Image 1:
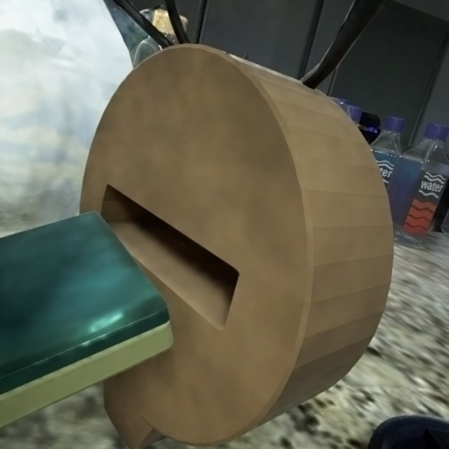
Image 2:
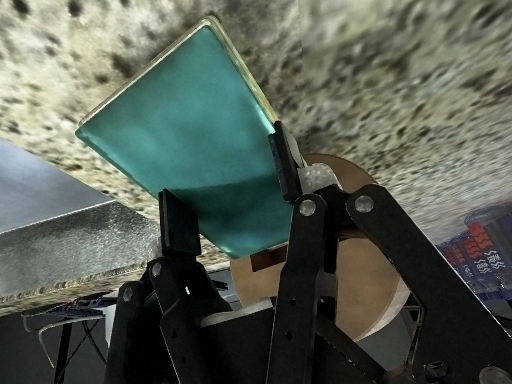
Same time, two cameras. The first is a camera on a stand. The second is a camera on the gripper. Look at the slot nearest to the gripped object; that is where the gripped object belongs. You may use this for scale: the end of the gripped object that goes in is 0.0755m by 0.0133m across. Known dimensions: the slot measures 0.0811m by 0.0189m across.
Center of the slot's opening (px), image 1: (153, 243)
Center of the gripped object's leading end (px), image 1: (128, 262)
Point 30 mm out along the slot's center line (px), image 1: (61, 248)
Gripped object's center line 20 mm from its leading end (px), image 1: (63, 285)
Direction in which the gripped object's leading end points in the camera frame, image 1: [0.86, -0.30, 0.41]
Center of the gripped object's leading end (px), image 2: (281, 235)
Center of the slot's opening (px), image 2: (295, 242)
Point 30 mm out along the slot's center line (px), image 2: (267, 237)
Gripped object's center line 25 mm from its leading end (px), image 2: (261, 214)
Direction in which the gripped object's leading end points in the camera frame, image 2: [0.54, 0.61, 0.57]
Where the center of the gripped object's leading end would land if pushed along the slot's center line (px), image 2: (289, 237)
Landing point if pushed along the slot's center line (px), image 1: (155, 260)
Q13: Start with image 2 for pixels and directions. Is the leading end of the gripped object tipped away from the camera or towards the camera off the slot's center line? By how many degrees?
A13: 2° towards
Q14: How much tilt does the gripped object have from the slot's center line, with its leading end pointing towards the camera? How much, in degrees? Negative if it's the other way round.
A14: 2
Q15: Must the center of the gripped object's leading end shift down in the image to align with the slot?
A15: Yes
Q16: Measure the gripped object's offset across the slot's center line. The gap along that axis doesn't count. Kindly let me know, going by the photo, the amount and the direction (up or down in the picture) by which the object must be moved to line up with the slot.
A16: Down, 2.6 mm
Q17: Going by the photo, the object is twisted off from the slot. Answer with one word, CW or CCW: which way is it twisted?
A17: CCW
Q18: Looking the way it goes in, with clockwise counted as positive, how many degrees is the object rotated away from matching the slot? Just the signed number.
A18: -3
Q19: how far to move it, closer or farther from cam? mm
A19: closer, 5.0 mm
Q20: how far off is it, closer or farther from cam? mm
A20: farther, 5.0 mm
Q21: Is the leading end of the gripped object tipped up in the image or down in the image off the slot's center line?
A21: Down
